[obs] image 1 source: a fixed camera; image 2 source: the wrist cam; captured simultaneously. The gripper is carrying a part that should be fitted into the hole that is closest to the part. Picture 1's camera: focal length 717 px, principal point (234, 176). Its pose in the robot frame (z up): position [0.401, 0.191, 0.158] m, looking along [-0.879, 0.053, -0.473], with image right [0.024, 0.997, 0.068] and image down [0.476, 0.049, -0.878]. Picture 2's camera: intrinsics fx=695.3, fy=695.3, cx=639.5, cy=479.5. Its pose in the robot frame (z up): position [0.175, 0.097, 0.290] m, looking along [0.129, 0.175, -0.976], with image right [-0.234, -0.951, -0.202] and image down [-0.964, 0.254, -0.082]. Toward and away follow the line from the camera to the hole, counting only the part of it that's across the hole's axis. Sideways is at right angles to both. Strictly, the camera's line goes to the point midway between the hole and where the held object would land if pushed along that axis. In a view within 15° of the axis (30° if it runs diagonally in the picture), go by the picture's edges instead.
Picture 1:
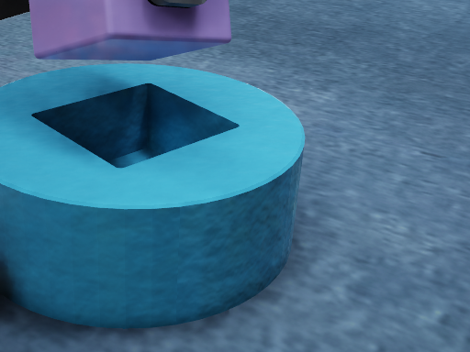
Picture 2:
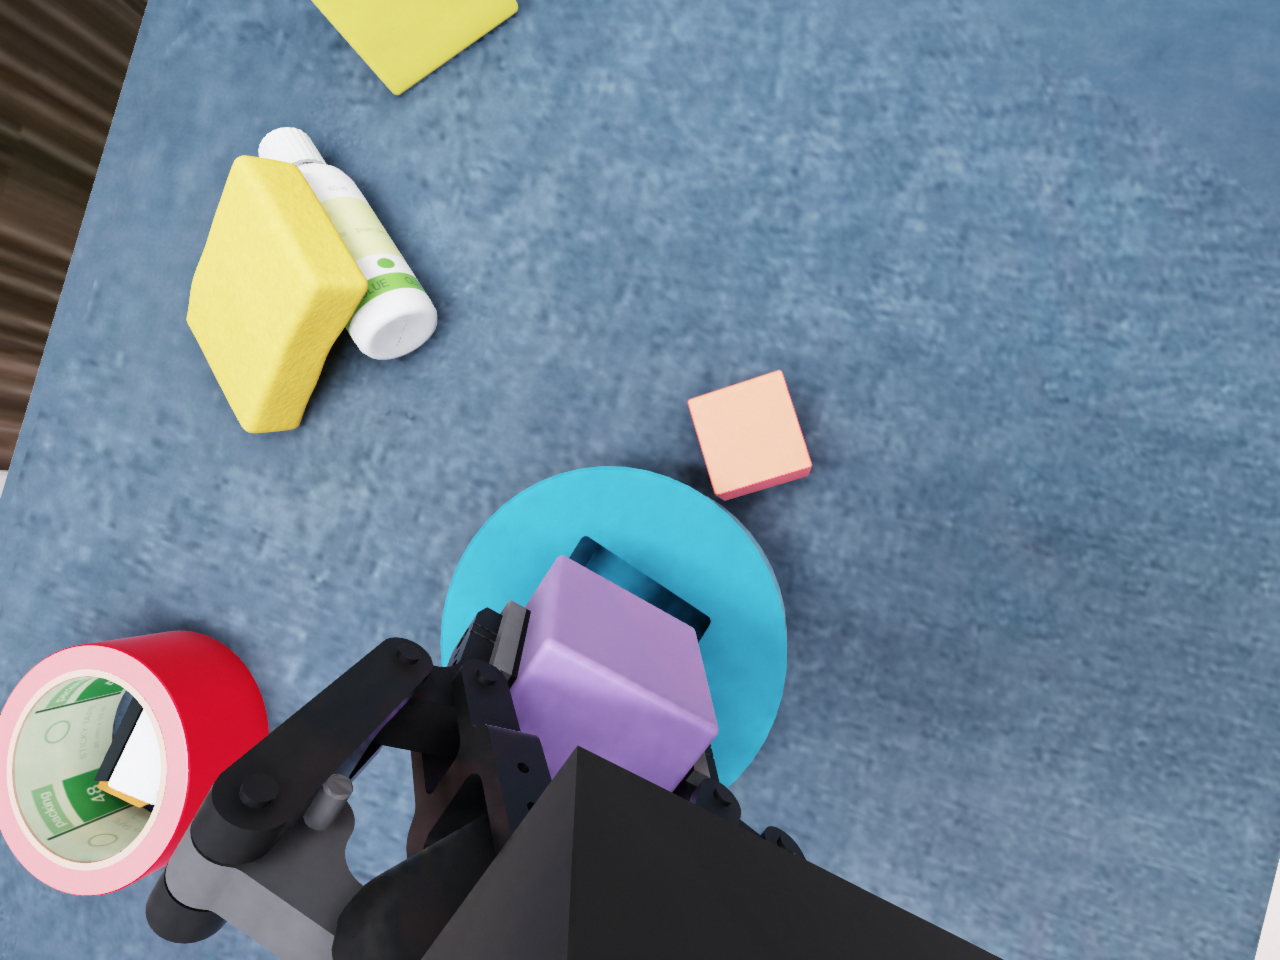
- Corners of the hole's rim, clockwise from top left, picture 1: (29, 114), (149, 82), (241, 125), (119, 169)
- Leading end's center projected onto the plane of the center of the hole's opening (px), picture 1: (133, 120)
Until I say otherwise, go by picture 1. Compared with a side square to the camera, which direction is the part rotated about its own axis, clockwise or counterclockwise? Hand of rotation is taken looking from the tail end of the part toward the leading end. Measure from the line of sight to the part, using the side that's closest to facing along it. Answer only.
Counterclockwise
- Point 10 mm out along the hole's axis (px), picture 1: (136, 95)
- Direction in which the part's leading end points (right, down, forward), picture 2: [-0.05, -0.30, 0.95]
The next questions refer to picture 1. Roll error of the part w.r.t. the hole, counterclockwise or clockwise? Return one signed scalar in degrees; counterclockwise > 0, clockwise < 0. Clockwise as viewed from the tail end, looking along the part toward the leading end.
-2.1
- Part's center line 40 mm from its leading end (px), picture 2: (581, 736)
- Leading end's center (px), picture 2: (586, 653)
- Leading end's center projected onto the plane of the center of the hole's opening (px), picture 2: (607, 641)
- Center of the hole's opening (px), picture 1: (136, 120)
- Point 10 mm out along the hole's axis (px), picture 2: (597, 648)
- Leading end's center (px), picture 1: (133, 51)
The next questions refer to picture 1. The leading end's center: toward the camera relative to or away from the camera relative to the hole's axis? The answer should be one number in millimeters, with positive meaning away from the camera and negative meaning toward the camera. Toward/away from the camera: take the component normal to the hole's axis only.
-0.5
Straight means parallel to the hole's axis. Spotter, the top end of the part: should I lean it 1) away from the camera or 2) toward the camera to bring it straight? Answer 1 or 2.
2
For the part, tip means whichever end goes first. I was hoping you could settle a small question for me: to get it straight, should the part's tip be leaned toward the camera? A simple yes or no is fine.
No
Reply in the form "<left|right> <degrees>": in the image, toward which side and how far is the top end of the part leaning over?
left 5.2
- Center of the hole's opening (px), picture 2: (604, 643)
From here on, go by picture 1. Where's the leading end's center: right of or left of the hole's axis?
Left
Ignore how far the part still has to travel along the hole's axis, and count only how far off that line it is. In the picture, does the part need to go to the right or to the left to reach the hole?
It needs to go to the right.
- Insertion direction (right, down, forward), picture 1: [-0.07, 0.88, 0.47]
